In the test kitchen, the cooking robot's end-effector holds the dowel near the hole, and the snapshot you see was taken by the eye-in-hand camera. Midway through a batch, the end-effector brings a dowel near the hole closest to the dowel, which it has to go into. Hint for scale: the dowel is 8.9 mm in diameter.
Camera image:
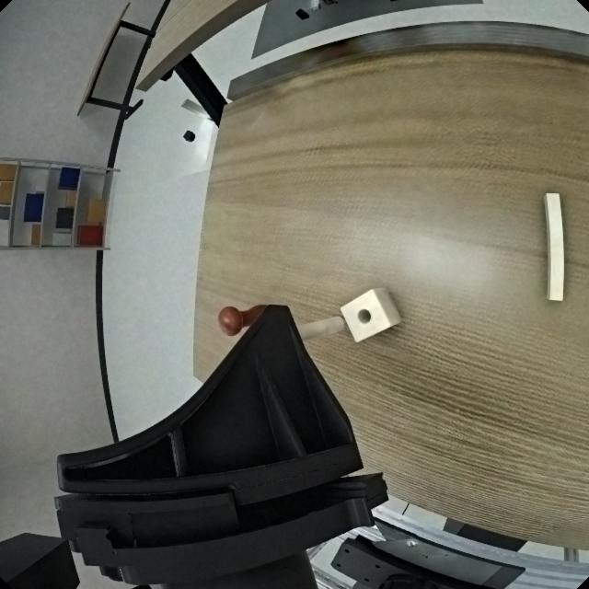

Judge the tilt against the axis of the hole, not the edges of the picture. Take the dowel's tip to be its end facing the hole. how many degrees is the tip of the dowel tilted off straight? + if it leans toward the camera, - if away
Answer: +15°
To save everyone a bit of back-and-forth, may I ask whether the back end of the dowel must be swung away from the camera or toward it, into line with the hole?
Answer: Toward
